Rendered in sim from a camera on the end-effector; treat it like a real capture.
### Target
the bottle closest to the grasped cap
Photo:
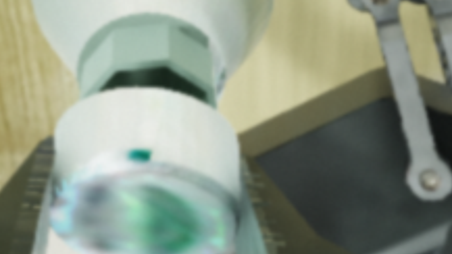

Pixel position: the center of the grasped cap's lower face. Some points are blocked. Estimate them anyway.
[145, 143]
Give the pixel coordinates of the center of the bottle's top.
[149, 117]
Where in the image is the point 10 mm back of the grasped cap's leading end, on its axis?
[143, 198]
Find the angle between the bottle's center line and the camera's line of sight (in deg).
38
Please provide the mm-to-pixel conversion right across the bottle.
5.8
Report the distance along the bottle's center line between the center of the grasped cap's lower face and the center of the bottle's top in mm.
9.2 mm
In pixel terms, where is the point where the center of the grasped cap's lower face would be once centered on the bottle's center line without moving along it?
[148, 153]
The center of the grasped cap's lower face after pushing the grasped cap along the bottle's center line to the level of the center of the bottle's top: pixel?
[146, 109]
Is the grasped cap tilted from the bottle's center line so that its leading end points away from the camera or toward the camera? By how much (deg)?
15 deg toward
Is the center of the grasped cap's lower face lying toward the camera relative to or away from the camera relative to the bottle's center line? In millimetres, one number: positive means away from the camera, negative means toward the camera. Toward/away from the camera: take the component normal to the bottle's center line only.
-1.9
